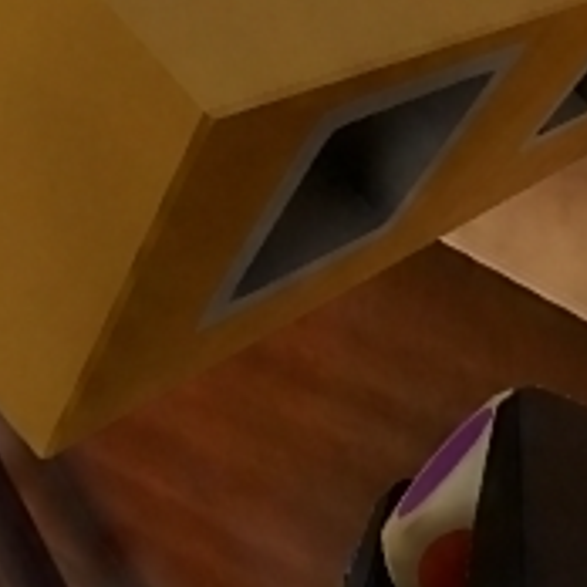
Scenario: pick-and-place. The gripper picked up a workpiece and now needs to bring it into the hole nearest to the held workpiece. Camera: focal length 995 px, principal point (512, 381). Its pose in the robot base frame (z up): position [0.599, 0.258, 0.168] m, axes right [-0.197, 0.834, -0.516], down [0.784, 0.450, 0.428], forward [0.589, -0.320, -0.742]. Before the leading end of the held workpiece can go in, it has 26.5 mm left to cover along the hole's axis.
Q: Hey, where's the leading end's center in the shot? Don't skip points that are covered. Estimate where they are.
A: (444, 460)
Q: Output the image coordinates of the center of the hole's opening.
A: (363, 185)
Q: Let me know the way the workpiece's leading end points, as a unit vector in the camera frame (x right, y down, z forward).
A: [-0.74, -0.66, -0.14]
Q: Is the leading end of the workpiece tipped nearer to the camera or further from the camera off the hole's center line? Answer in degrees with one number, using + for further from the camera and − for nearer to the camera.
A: -10
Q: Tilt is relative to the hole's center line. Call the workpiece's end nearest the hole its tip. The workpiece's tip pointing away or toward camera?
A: toward
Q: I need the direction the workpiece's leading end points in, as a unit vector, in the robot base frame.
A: [-0.46, -0.87, 0.21]
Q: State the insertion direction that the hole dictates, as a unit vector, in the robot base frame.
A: [-0.43, -0.90, 0.00]
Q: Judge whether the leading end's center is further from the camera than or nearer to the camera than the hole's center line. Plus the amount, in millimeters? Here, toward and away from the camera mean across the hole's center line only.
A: Further, 4.3 mm
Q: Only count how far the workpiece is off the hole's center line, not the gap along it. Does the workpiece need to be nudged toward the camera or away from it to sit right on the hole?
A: Toward it
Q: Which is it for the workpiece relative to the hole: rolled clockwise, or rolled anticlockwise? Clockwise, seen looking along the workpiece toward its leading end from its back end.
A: Clockwise
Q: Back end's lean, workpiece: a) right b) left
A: a
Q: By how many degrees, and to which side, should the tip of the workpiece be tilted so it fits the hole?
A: 7° to the right
